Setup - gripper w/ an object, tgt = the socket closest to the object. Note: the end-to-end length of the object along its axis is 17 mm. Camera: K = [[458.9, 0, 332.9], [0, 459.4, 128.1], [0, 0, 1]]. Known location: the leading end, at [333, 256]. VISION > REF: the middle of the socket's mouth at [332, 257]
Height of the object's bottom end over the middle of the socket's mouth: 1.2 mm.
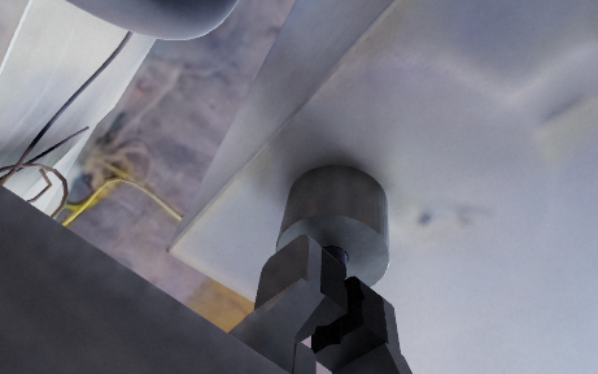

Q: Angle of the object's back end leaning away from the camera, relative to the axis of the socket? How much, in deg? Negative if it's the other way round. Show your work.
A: Leading end at [333, 256]
10 mm back along its center line: [331, 284]
If it were straight, that would be at [330, 284]
The difference has a component of 0.5 px toward the camera
At about 2.5 px/mm, that's 0.5 / 2.5 = 0.2 mm
Its back end leans asin(0.2 / 10) = 1° that way, so its leading end points away from the camera
Final answer: -1
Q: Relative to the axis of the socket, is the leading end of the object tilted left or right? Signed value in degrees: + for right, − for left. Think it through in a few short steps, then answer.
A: Leading end at [333, 256]
10 mm back along its center line: [331, 284]
If it were straight, that would be at [330, 284]
The difference has a component of 1.2 px right
At about 3.66 px/mm, that's 1.2 / 3.66 = 0.3 mm
Its back end leans asin(0.3 / 10) = 2° that way, so its leading end points left
Final answer: -2
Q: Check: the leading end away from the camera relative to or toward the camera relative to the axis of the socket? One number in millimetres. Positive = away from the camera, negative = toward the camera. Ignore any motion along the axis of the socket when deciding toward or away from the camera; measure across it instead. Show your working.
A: Leading end at [333, 256], socket at [332, 257]
Gap along the axis ≈ 1.2 mm
Pushed straight in, it lands at [333, 253]
Its miss has a component of 4.1 px toward the camera
Scale that way ≈ 2.42 px/mm
Offset = 4.1 / 2.42 = 1.7 mm
Final answer: -1.7
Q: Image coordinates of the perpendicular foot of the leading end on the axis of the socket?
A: [332, 260]
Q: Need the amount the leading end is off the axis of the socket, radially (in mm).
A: 1.7 mm
